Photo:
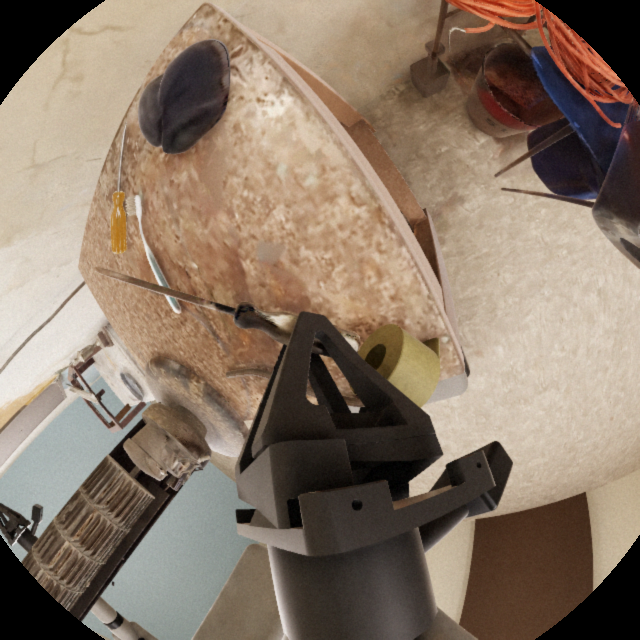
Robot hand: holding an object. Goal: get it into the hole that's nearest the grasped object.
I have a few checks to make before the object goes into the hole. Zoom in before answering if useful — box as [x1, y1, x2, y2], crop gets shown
[240, 250, 420, 430]
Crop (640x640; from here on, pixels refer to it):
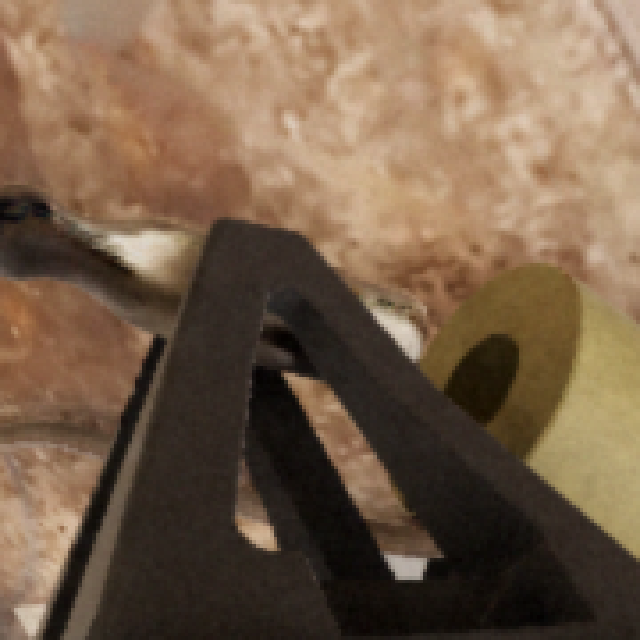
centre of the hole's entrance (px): (476, 386)
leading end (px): (412, 348)
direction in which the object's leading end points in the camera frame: [0.93, 0.28, 0.25]
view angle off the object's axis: 66.6 degrees
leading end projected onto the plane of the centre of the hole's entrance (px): (465, 379)

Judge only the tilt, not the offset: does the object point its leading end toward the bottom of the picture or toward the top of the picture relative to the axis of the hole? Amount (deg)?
up, 14.0 degrees

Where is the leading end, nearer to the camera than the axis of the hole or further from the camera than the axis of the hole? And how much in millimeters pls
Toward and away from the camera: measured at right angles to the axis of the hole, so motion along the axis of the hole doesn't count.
further, 4 mm

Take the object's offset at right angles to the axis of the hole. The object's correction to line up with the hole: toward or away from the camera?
Toward
